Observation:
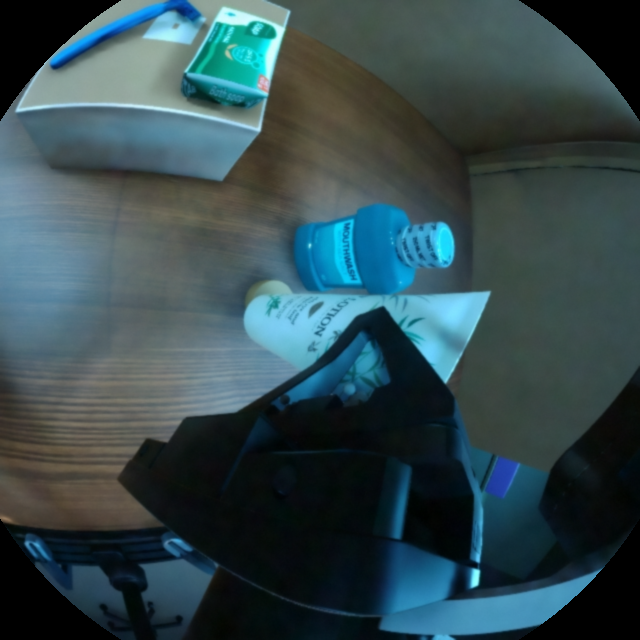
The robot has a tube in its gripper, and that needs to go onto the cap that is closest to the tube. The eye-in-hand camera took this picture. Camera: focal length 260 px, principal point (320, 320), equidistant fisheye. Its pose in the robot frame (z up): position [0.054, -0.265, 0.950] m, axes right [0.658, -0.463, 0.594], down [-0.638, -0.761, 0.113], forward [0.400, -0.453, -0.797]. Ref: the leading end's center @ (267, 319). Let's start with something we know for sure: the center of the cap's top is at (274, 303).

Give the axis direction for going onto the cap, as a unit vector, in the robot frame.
[0.00, 0.00, -1.00]
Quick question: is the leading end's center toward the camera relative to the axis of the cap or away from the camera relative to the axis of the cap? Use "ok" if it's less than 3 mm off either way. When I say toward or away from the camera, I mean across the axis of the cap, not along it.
toward
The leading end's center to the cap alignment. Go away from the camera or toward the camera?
away
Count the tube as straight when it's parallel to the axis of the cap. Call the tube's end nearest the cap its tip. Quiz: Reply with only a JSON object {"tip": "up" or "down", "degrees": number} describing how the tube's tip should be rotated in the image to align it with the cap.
{"tip": "up", "degrees": 2}
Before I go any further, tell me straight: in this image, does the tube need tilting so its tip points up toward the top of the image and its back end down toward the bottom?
Yes
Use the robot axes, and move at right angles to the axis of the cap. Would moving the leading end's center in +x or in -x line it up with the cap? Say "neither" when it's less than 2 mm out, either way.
+x
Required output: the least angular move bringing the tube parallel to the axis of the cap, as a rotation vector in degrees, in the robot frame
[4, 1, 0]
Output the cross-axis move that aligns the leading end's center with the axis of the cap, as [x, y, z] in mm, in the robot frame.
[17.4, 4.8, 0.0]
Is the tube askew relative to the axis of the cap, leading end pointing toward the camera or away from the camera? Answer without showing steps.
away
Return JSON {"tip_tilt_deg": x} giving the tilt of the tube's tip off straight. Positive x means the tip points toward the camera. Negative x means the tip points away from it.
{"tip_tilt_deg": -4}
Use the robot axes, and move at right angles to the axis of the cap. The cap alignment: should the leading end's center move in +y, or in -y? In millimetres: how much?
4.8 mm +y
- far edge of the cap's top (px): (294, 308)
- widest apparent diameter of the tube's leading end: 51 px
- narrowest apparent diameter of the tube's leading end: 46 px
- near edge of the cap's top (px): (252, 299)
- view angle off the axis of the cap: 27°
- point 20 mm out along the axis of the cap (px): (284, 305)
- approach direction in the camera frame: [-0.59, -0.11, 0.80]
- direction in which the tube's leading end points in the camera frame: [-0.54, -0.08, 0.84]
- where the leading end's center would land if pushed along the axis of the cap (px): (264, 318)
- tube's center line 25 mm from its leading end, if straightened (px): (279, 322)
